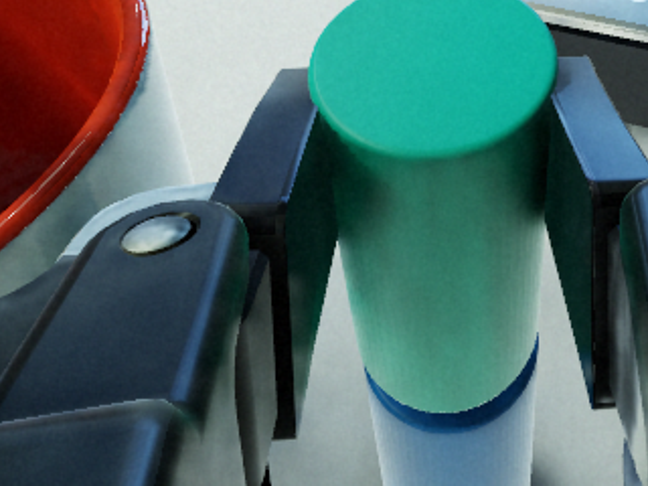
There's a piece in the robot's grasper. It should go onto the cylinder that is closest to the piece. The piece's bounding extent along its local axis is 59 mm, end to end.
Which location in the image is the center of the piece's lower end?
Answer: [447, 314]
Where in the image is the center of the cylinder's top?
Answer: [450, 332]
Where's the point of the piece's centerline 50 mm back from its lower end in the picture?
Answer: [436, 104]
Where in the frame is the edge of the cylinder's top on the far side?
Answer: [445, 251]
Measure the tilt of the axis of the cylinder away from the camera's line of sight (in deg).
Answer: 29°
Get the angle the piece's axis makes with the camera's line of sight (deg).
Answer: 27°
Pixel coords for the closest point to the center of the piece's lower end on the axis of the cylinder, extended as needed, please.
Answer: [449, 309]
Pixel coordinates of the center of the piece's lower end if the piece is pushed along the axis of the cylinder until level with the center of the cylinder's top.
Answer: [449, 337]
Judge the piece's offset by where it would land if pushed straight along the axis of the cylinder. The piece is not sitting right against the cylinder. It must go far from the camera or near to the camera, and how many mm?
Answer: Far from the camera, by 0.8 mm.
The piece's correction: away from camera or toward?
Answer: Away from the camera.
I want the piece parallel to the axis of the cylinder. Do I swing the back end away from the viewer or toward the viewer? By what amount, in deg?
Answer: Away, 2°
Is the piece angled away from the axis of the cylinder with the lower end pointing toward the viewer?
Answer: No
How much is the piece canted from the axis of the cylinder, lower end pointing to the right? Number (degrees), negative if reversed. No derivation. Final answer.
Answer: 0
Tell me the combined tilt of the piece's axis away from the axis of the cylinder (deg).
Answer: 2°
